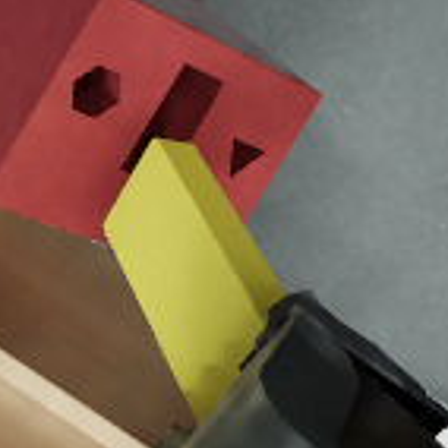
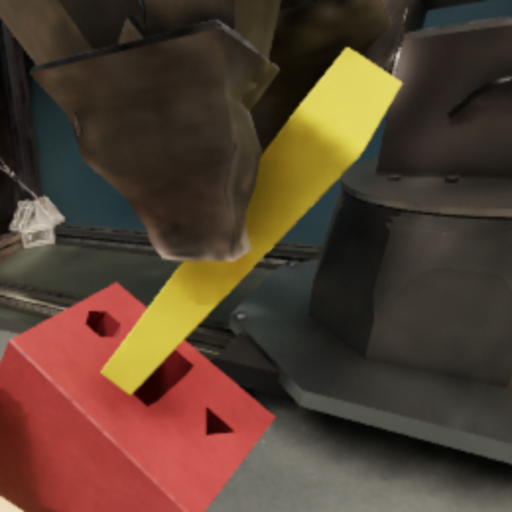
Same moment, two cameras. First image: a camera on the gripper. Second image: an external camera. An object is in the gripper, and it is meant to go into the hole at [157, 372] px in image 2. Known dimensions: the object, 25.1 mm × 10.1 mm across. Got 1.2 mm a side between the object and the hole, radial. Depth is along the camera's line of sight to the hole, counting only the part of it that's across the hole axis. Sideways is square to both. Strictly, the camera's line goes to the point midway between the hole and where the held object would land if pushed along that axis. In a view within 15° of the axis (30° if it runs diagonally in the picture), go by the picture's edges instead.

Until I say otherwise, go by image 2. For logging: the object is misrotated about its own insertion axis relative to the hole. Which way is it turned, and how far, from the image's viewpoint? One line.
counterclockwise 11.0 degrees

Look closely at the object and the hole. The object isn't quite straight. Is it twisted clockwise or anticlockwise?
anticlockwise

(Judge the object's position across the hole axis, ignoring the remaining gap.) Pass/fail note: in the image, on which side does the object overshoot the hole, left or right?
Left

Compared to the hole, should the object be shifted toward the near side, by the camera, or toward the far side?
Toward the far side, 10.3 mm.

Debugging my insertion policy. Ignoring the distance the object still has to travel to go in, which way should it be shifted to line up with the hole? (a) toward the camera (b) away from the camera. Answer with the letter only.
b

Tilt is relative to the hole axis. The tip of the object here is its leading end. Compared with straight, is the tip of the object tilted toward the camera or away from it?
The tip is tilted 12.8° away from the camera.

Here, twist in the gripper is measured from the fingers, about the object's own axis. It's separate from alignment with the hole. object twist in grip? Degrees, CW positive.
-10.8°

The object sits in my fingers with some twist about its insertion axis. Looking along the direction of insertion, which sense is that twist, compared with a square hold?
Counterclockwise

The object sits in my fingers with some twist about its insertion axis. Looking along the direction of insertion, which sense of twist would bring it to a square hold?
Clockwise
